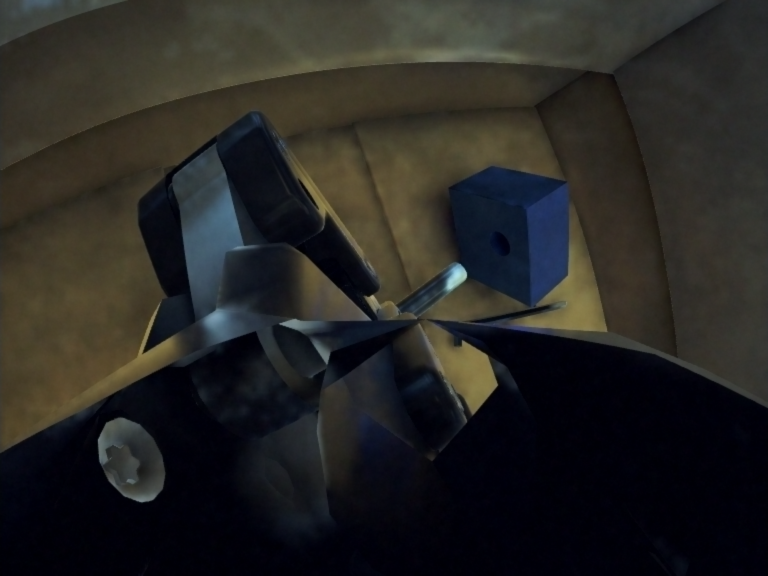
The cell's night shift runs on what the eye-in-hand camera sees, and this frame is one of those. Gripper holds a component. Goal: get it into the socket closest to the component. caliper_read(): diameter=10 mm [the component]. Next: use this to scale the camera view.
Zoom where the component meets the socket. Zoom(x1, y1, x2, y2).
zoom(360, 150, 540, 330)
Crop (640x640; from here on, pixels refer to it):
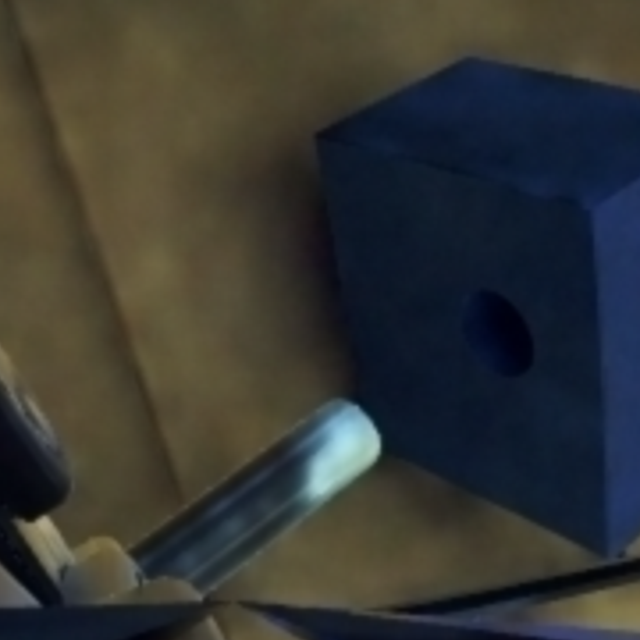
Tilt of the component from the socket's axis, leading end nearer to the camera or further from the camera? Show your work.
Leading end at (352, 431)
20 mm back along its center line: (246, 511)
If it were straight, that would be at (238, 508)
The difference has a component of 4.6 px nearer to the camera
At about 3.54 px/mm, that's 4.6 / 3.54 = 1.3 mm
Its back end leans asin(1.3 / 20) = 4° that way, so its leading end points further from the camera
Answer: further
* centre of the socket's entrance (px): (496, 333)
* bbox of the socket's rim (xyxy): [460, 289, 533, 377]
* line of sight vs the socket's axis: 51 deg
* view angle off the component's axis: 55 deg
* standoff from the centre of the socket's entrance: 30.5 mm
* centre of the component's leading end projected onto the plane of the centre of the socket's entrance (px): (501, 329)
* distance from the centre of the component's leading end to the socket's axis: 1.5 mm
